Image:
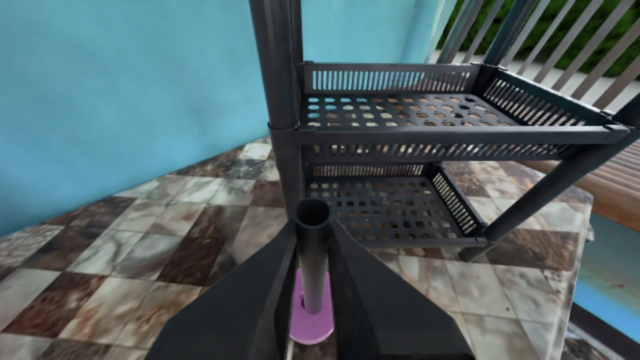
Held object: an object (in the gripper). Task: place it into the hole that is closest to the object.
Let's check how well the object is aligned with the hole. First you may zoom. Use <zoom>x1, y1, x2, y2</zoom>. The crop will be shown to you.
<zoom>260, 260, 360, 360</zoom>
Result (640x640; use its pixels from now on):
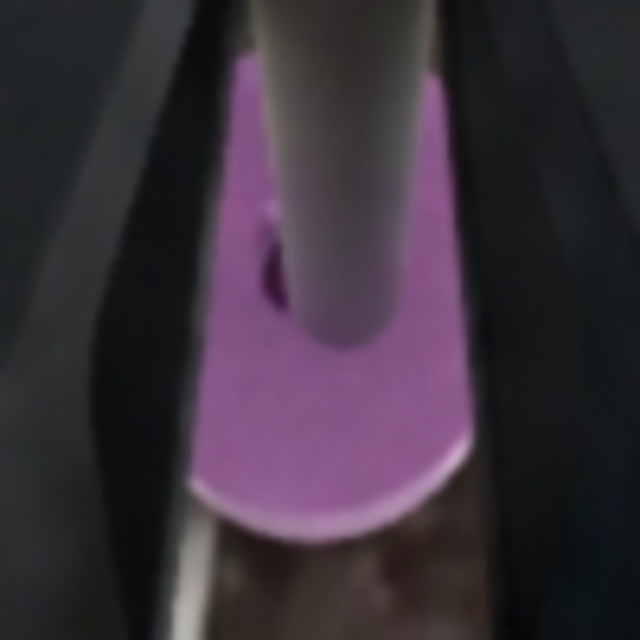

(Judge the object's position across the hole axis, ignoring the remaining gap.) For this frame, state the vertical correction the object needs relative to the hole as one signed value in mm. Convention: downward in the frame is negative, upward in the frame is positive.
+12.7 mm

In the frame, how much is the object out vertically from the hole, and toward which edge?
12.7 mm, toward the bottom edge

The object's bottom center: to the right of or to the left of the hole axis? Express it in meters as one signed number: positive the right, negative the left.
0.0054
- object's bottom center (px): (345, 280)
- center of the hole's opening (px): (316, 248)
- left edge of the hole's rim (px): (252, 247)
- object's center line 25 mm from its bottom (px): (344, 226)
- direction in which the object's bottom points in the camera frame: [-0.02, 0.73, 0.69]
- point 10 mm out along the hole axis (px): (315, 231)
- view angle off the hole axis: 14°

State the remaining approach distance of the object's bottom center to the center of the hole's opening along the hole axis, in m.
Can't tell exactly from nearly end-on: probably 0.0140 to 0.0400 m. A look from the side would settle it.
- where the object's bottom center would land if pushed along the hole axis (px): (346, 334)
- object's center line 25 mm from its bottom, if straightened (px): (344, 229)
